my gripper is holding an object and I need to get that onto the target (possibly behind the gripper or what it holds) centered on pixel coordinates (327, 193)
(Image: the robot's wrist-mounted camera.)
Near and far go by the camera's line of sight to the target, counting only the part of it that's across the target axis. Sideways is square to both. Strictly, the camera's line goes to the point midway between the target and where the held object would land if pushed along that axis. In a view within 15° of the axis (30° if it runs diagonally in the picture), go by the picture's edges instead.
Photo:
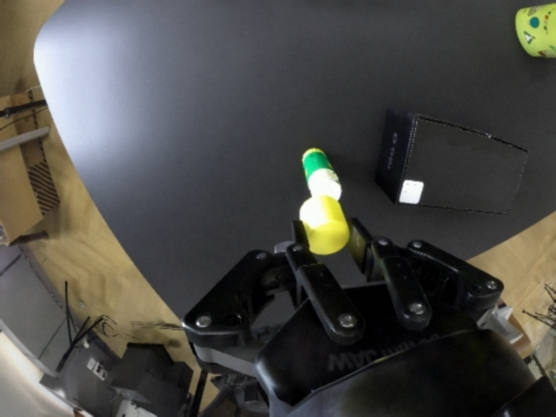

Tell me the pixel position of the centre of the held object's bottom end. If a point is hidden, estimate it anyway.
[320, 212]
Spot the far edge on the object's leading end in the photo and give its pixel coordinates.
[325, 227]
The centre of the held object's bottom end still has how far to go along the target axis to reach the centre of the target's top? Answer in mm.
36 mm
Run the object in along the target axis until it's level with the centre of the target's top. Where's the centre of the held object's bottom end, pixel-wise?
[315, 193]
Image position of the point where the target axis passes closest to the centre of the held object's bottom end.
[333, 212]
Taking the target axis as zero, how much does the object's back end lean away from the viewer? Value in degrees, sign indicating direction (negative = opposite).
10.3
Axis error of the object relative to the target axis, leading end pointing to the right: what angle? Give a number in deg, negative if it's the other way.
-0.1
